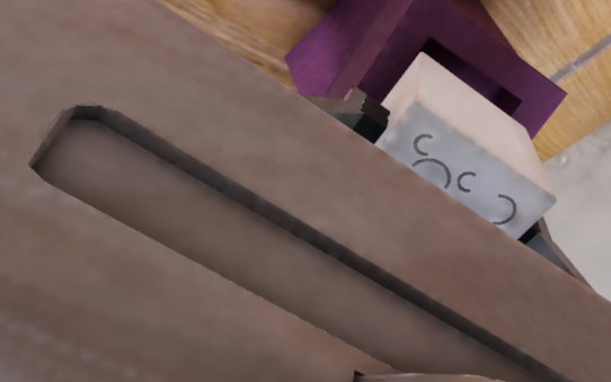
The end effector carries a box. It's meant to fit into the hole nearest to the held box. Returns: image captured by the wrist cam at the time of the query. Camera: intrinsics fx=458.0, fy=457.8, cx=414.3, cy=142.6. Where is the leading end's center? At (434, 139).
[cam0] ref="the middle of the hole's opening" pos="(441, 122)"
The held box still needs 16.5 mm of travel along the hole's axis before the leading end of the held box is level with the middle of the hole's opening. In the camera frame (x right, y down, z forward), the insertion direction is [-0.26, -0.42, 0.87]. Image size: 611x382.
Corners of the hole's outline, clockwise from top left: (428, 35), (522, 100), (451, 195), (354, 145)
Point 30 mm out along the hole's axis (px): (465, 152)
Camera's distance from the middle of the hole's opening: 20.3 cm
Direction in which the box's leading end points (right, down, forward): [0.04, -0.43, 0.90]
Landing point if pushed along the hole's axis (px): (423, 123)
